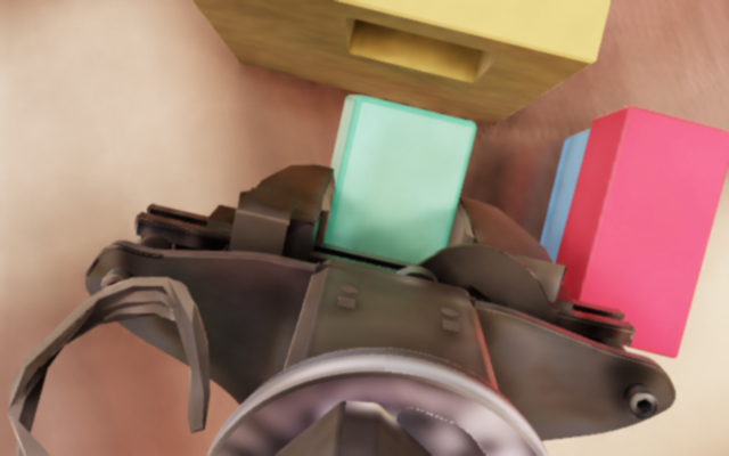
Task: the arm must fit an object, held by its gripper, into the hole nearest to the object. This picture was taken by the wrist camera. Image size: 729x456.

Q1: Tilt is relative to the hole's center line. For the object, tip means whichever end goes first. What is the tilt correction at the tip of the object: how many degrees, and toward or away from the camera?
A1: 9° away from the camera
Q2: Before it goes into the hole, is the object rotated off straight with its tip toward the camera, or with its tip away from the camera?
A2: It's rotated with its tip toward the camera.
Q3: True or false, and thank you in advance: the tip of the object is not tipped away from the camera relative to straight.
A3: True
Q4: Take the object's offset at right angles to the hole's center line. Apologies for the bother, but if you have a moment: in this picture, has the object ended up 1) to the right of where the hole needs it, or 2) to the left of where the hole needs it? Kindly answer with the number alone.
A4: 1
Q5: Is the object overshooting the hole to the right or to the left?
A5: right
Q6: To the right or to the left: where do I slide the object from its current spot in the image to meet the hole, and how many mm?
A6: To the left, 1.1 mm
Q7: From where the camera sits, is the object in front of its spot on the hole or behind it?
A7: behind
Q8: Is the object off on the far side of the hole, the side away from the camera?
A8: Yes
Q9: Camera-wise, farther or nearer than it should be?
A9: Farther
